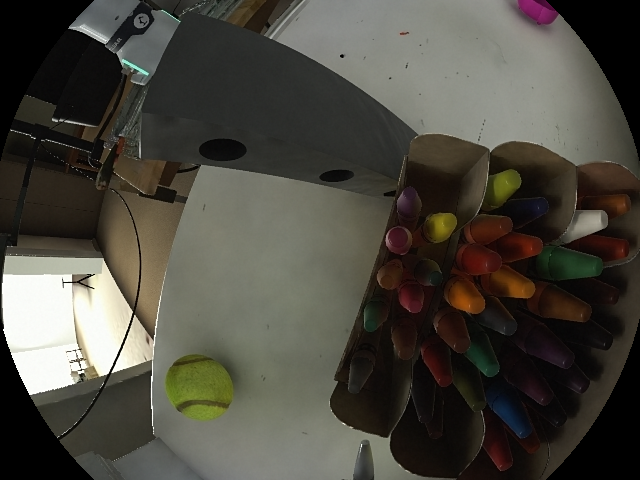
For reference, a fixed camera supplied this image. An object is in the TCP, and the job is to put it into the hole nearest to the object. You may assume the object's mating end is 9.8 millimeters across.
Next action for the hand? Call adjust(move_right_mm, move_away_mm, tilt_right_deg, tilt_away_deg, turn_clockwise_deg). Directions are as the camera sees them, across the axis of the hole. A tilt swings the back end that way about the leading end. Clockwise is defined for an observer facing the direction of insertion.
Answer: adjust(-4.8, 9.2, 0, 0, 0)
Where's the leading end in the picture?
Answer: (365, 441)
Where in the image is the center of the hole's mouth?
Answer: (336, 176)
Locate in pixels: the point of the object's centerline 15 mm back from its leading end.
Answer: (364, 463)
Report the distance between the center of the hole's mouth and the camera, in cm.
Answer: 8.2 cm
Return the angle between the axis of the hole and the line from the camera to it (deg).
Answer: 70
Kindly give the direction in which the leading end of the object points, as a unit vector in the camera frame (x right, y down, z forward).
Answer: [-0.07, -0.99, 0.09]
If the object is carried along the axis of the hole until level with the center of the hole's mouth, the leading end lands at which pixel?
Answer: (349, 164)
